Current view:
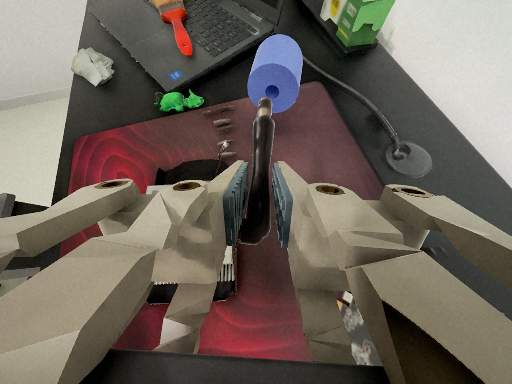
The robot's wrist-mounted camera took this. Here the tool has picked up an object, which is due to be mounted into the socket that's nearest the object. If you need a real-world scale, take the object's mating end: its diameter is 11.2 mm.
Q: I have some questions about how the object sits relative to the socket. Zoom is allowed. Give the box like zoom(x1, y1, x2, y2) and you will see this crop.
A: zoom(180, 10, 340, 170)
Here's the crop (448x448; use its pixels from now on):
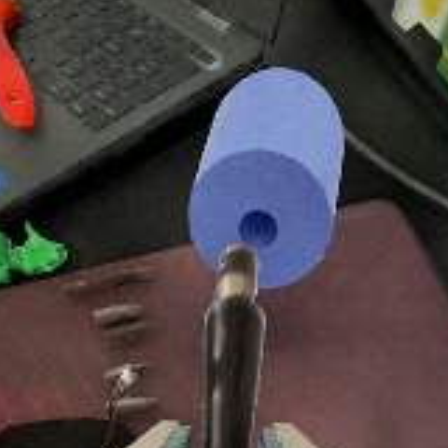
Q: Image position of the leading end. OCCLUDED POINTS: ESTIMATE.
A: (238, 258)
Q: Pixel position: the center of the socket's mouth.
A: (258, 230)
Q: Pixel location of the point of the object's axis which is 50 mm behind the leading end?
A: (227, 406)
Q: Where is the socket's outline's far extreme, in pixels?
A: (253, 247)
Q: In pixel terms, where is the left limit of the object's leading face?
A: (220, 254)
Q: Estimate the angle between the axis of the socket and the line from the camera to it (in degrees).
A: 37°
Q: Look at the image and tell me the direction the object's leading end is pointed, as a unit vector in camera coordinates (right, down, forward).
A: [0.08, -0.93, 0.35]
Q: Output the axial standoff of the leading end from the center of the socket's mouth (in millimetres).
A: 36.7 mm
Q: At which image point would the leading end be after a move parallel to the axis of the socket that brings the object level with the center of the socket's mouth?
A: (259, 172)
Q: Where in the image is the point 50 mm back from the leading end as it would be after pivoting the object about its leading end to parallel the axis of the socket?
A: (204, 406)
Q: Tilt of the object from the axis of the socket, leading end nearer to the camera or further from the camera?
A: Further
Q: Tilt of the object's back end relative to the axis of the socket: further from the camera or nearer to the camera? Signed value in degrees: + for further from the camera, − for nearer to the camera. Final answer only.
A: -2
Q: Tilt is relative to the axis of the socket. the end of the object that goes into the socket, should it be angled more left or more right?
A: right
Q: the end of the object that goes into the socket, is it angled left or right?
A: left
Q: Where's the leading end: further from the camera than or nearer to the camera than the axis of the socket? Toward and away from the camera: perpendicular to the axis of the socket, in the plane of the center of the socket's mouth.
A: Nearer
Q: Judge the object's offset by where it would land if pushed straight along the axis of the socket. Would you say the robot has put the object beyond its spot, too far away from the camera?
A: No
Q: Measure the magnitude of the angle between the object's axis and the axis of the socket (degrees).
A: 7°
